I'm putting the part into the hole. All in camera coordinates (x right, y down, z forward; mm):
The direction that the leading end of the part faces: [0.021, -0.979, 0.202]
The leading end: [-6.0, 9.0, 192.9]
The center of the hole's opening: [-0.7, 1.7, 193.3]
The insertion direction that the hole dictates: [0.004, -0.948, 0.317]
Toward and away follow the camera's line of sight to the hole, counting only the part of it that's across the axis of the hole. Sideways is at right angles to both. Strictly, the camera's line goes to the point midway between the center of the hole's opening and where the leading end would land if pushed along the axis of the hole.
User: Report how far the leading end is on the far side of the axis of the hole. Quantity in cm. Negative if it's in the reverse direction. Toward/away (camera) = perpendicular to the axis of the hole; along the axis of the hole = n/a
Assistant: 0.2

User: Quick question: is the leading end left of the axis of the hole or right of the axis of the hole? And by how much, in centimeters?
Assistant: left, 0.5 cm

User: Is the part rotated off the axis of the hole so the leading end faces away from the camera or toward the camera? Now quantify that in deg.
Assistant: toward, 7 degrees

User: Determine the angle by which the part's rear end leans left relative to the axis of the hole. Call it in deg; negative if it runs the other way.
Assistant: 1
